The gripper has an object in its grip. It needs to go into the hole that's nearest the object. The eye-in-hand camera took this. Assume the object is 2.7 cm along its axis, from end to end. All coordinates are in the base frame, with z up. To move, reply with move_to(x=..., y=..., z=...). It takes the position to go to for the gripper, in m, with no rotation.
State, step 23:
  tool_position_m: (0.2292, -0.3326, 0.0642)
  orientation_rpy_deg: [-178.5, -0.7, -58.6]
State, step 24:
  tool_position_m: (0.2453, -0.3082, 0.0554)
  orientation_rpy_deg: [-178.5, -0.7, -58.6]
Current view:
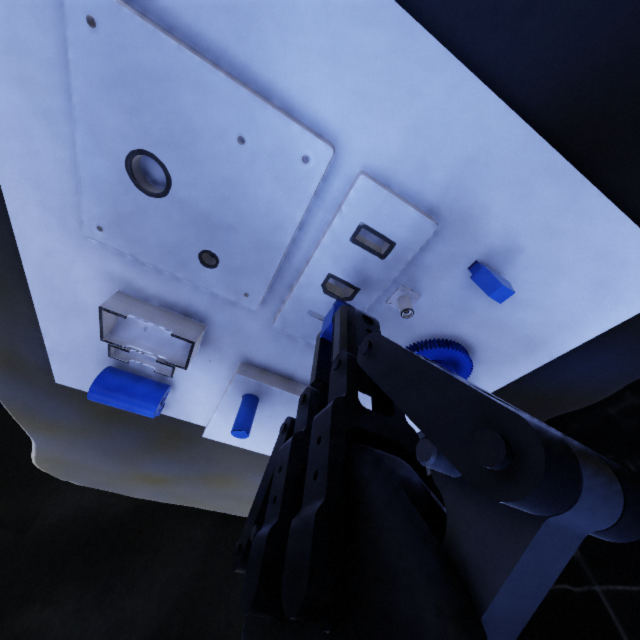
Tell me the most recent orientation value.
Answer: [-178.5, -0.7, -58.6]
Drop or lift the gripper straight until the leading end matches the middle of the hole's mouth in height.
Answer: move_to(x=0.2453, y=-0.3082, z=0.0390)
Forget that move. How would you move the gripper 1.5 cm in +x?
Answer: move_to(x=0.2603, y=-0.3082, z=0.0554)
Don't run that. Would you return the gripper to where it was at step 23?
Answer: move_to(x=0.2292, y=-0.3326, z=0.0642)
